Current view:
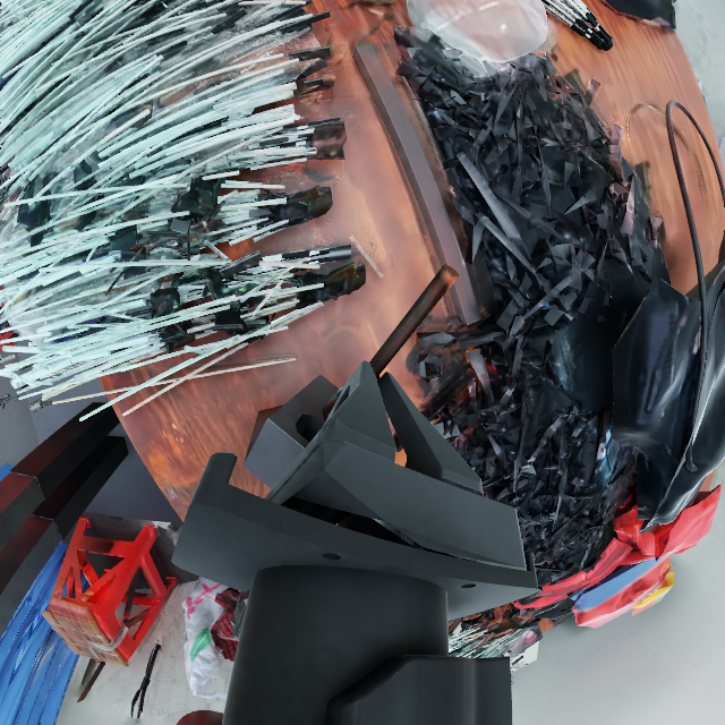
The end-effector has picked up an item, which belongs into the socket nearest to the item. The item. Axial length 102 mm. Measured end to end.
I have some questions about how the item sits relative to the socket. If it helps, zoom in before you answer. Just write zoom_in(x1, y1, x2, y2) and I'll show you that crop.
zoom_in(260, 340, 430, 510)
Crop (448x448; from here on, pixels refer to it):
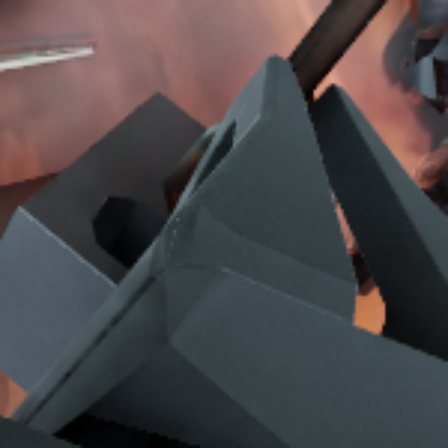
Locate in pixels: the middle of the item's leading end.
(192, 211)
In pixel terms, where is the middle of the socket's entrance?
(134, 233)
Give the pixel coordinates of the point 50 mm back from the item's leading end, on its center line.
(319, 51)
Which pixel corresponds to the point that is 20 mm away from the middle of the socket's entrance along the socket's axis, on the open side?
(175, 172)
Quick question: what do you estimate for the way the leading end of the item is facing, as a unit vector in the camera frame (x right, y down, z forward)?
[-0.49, 0.65, 0.58]
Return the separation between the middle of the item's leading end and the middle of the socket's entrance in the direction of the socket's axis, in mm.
11 mm
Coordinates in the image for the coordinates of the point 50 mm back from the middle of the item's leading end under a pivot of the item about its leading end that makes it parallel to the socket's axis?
(319, 34)
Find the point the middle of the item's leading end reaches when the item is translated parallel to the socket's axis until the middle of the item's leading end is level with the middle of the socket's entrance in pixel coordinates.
(168, 244)
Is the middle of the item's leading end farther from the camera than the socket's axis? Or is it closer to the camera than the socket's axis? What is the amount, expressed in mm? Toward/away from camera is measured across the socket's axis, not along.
Farther, 3 mm
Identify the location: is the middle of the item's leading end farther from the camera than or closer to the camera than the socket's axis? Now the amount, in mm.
Farther, 3 mm
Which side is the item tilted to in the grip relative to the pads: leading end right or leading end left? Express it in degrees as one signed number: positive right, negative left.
1
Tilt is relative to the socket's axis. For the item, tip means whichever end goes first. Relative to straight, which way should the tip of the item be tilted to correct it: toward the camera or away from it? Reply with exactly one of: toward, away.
toward
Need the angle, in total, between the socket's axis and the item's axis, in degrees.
6°
